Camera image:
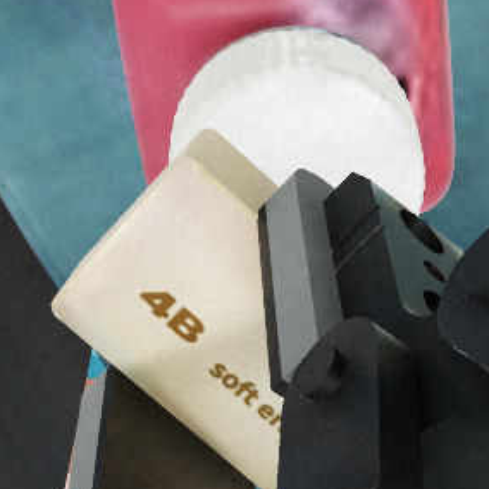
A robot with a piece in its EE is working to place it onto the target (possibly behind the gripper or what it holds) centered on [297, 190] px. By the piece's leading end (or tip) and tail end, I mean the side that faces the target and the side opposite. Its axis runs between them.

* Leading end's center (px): (268, 311)
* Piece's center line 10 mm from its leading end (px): (256, 346)
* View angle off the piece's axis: 26.5°
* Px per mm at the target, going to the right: 6.5
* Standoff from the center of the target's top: 36.8 mm
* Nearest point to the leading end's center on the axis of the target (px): (306, 322)
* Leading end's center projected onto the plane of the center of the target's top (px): (265, 180)
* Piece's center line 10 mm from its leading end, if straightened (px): (269, 355)
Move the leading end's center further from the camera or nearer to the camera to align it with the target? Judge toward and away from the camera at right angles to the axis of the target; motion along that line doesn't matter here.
Further
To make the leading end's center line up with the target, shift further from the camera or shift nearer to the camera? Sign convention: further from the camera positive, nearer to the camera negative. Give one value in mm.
+1.9
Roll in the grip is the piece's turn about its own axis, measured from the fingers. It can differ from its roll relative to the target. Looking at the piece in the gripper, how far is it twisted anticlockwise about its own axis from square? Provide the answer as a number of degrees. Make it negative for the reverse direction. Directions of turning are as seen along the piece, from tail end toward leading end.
-0.9
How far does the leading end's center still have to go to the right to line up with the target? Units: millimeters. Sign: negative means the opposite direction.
+4.8
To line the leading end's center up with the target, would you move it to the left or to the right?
Right
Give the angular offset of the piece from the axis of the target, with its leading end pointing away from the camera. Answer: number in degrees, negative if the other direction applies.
+7.6
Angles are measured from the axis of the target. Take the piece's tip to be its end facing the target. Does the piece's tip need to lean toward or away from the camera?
It needs to lean toward the camera.
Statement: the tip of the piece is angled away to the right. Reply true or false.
true
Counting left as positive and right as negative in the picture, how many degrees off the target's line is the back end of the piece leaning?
8.6°
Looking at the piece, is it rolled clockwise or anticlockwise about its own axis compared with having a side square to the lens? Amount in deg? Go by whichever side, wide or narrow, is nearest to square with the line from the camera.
Clockwise, 24.8°
